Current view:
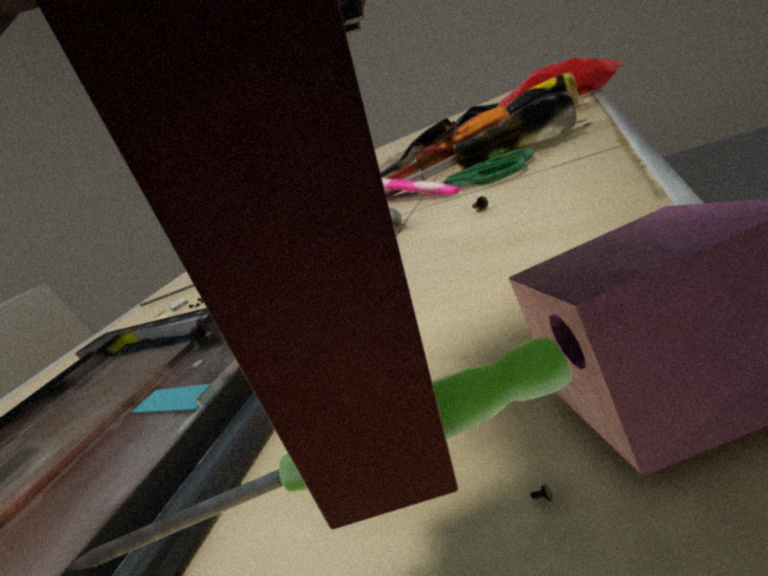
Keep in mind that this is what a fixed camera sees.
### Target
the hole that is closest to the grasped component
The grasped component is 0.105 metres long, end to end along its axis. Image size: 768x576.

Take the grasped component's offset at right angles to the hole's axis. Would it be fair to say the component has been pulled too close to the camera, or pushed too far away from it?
pulled

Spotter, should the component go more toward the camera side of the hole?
No

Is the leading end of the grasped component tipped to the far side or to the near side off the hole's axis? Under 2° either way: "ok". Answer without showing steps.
ok

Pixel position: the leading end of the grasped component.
(559, 358)

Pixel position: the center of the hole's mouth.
(566, 341)

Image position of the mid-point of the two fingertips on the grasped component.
(383, 449)

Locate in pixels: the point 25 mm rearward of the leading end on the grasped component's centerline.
(434, 411)

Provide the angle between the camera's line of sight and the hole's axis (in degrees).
73°

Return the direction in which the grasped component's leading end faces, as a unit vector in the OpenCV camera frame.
[0.91, -0.41, -0.06]

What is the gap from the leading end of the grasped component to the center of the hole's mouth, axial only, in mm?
6 mm

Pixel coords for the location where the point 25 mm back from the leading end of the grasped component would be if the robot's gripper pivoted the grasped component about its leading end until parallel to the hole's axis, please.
(434, 411)

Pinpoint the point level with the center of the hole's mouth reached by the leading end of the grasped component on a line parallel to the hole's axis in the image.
(589, 345)
